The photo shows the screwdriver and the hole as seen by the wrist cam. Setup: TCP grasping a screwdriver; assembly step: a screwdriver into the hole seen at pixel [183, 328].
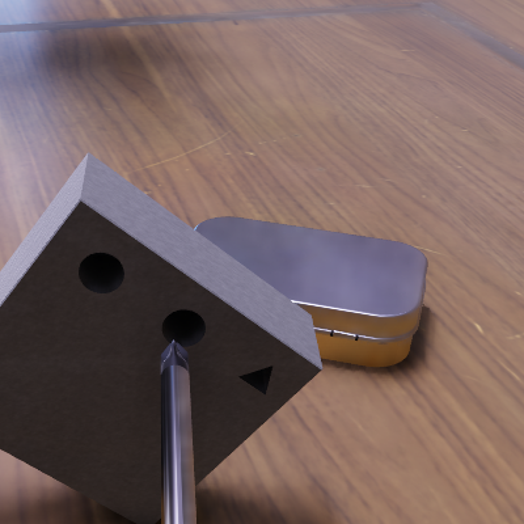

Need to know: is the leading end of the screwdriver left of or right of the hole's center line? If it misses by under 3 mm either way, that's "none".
none
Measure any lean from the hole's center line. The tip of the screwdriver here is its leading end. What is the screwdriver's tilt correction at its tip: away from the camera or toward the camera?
The tip needs 3° toward the camera.
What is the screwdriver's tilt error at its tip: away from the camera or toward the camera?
The tip is off by 3° away from the camera.
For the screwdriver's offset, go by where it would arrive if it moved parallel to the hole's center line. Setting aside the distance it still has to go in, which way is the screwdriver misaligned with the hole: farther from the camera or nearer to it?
Nearer
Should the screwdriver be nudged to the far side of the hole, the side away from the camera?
Yes
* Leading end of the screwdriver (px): [174, 343]
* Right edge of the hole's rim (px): [205, 328]
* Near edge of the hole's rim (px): [183, 309]
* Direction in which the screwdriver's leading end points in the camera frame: [-0.01, -0.61, 0.79]
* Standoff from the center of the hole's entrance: 23.9 mm
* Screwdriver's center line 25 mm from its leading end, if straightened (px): [174, 412]
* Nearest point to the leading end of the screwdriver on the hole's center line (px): [184, 385]
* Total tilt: 4°
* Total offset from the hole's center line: 11.7 mm
